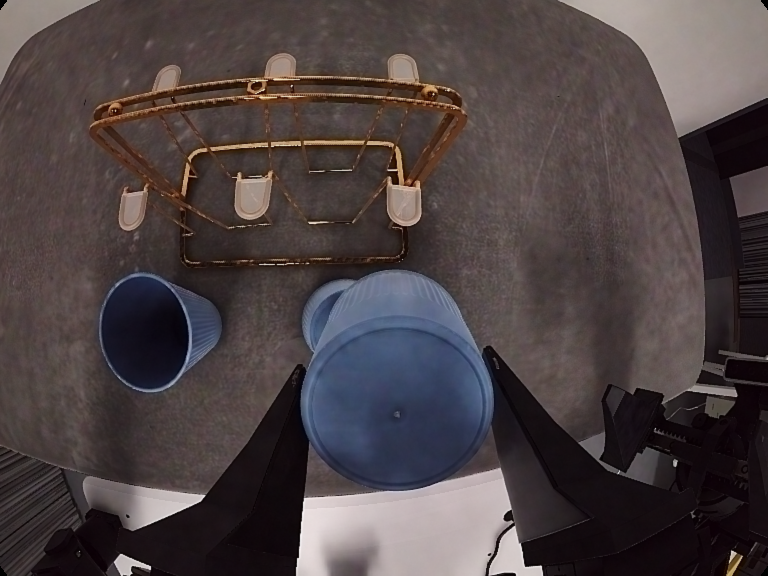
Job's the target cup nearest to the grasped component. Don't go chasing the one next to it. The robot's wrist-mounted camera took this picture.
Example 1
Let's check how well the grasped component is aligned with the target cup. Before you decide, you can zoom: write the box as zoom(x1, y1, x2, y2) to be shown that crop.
zoom(230, 130, 560, 460)
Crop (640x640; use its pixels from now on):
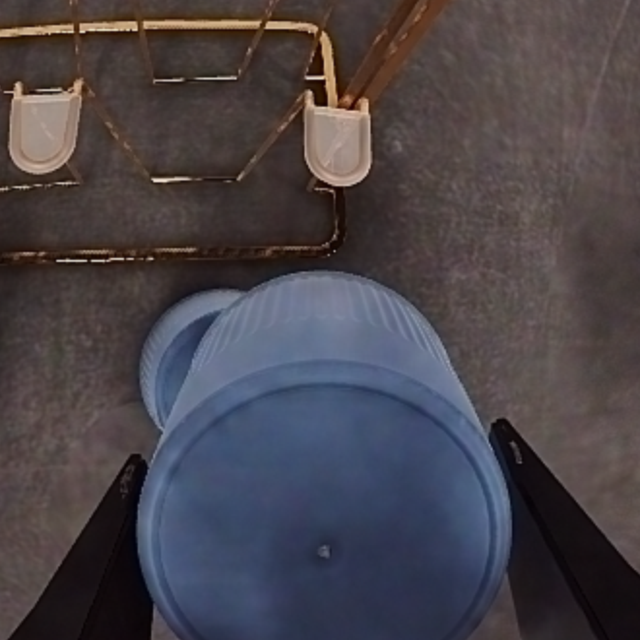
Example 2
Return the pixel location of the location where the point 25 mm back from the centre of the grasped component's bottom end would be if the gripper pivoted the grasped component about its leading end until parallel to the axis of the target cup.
[339, 417]
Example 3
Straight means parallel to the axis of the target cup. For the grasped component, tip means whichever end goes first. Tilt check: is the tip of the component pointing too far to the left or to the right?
right
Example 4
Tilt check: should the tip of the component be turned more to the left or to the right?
left
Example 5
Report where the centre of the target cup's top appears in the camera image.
[240, 393]
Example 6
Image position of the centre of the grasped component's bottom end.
[320, 407]
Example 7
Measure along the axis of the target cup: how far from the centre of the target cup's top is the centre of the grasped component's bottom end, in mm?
Unclear when looking along the axis: about 3 to 24 mm. A look from the side would settle it.
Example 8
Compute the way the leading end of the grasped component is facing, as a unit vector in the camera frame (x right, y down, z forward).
[0.03, -0.04, 1.00]
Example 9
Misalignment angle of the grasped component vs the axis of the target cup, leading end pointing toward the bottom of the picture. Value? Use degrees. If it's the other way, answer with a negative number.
-5
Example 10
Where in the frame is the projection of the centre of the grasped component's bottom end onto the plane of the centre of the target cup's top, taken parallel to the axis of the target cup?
[311, 402]
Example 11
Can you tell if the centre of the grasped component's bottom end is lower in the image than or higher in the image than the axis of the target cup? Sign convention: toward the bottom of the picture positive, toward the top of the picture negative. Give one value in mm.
+3.4
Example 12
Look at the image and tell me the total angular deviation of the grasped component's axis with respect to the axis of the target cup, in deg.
12 degrees
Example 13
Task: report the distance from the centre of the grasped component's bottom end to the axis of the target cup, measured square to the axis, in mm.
24.0 mm
